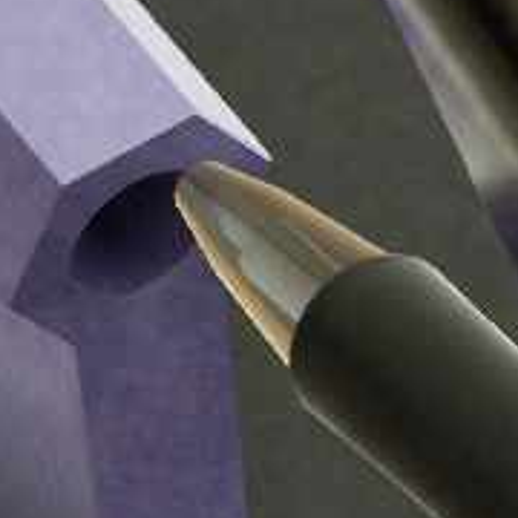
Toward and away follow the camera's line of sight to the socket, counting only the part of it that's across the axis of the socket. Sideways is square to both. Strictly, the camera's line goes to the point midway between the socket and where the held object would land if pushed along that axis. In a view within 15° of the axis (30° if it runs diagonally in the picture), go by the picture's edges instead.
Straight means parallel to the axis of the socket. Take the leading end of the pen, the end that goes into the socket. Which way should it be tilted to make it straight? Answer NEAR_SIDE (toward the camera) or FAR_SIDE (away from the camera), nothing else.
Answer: NEAR_SIDE

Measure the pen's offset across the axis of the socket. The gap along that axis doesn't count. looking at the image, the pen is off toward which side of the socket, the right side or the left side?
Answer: the right side

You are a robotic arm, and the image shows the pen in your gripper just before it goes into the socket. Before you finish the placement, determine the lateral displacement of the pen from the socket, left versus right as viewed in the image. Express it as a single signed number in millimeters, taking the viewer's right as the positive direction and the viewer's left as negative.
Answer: +5 mm

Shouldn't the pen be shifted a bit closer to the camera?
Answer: No

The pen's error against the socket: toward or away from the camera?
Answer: Toward

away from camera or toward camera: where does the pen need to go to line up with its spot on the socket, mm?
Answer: away from camera, 2 mm

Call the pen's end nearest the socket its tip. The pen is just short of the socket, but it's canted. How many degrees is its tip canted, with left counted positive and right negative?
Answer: +6°

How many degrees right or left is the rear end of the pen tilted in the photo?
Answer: 6° right.
